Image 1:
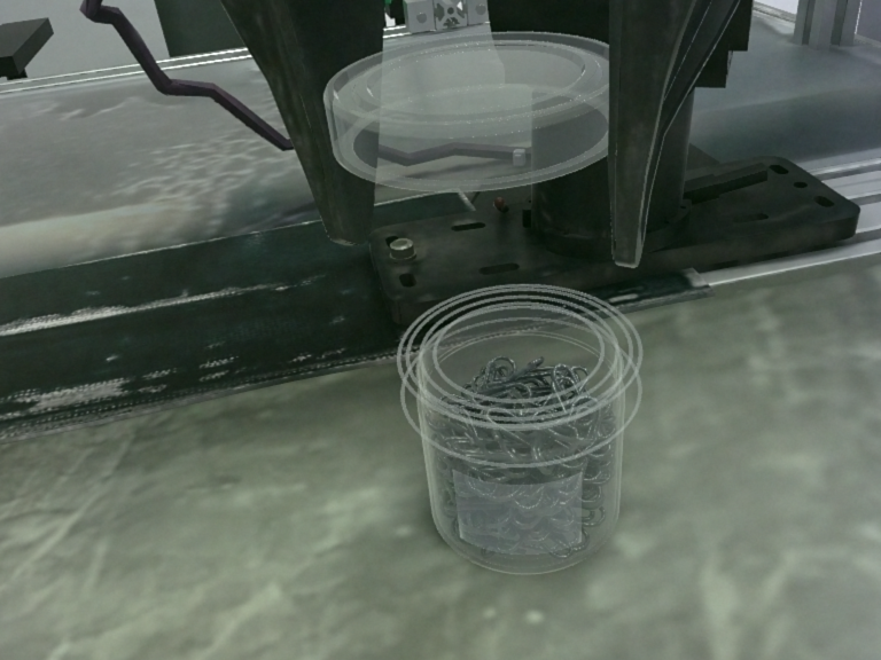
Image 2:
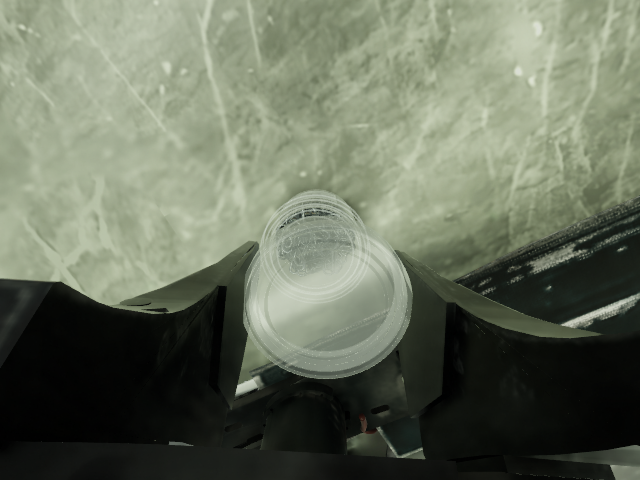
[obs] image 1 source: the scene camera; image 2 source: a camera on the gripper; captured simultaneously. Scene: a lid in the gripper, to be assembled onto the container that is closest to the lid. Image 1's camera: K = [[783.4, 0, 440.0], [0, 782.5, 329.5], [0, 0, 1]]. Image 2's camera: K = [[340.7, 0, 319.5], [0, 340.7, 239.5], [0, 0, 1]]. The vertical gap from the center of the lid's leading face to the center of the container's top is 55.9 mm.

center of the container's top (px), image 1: (517, 345)
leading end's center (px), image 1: (478, 131)
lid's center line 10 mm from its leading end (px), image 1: (475, 82)
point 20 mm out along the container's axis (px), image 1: (514, 274)
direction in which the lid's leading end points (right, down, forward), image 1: [0.10, 0.82, 0.56]
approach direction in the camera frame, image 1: [0.09, 0.83, 0.55]
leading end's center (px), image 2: (325, 292)
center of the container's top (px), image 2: (315, 254)
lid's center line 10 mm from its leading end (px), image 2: (326, 305)
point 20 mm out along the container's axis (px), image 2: (314, 268)
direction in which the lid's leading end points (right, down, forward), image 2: [0.00, -0.30, 0.95]
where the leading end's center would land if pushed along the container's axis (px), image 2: (324, 244)
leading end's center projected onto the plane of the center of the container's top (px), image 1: (494, 356)

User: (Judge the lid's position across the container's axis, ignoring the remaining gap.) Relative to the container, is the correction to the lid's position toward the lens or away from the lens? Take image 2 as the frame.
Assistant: Away from the lens

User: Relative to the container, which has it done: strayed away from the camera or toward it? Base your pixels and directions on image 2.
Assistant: toward
